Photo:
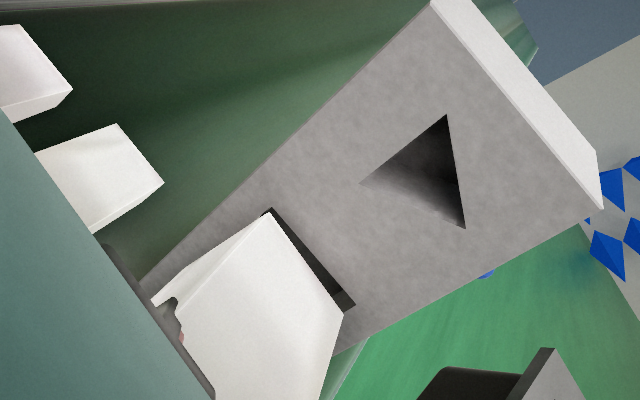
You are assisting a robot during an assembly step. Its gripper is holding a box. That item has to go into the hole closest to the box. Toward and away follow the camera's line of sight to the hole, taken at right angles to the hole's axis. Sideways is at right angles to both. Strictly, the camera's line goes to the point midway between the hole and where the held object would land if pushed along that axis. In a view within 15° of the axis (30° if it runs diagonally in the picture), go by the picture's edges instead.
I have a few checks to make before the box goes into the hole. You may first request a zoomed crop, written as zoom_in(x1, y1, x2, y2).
zoom_in(70, 90, 380, 400)
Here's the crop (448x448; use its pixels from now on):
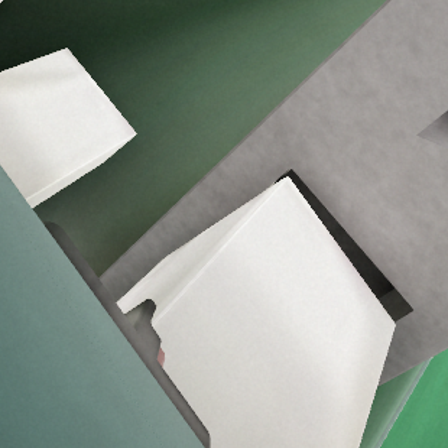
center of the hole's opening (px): (301,276)
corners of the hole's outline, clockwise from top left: (200,246), (290,167), (414,310), (310,373)
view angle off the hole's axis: 43°
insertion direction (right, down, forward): [0.40, -0.39, 0.83]
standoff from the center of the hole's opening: 10.1 mm
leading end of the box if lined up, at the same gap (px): (284,296)
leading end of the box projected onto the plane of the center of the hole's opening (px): (295,271)
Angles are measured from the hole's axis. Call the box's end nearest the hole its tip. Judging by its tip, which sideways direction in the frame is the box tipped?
Left
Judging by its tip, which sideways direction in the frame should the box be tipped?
Right
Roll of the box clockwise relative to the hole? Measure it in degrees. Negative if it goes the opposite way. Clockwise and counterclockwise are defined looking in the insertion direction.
7
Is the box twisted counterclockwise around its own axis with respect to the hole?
no
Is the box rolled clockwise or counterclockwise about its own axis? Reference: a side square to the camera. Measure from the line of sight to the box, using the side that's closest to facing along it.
clockwise
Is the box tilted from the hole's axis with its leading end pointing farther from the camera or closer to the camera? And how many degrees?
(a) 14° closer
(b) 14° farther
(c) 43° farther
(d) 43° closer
b
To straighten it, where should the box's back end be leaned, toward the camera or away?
It should be leaned away from the camera.
